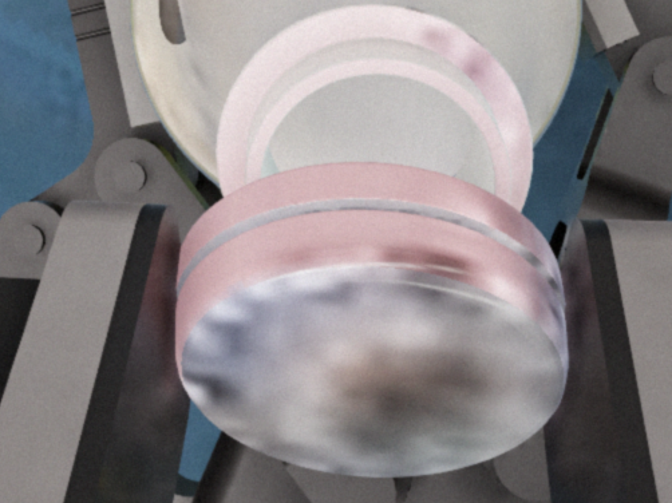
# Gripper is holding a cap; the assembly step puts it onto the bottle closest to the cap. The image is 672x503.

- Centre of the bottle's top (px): (377, 187)
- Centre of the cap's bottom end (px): (367, 289)
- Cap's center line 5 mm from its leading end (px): (364, 346)
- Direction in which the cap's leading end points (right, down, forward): [0.07, -0.73, 0.68]
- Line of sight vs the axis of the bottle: 20°
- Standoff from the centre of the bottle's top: 24 mm
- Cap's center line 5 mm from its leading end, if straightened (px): (366, 320)
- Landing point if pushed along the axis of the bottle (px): (370, 181)

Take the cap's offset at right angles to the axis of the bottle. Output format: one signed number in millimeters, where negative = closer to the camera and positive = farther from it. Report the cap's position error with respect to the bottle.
-1

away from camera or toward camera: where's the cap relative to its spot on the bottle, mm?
toward camera, 1 mm

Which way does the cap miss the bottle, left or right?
left

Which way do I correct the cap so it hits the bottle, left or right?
right

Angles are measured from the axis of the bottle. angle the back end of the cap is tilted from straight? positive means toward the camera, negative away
-28°

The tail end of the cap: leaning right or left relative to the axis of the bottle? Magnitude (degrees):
Left, 1°
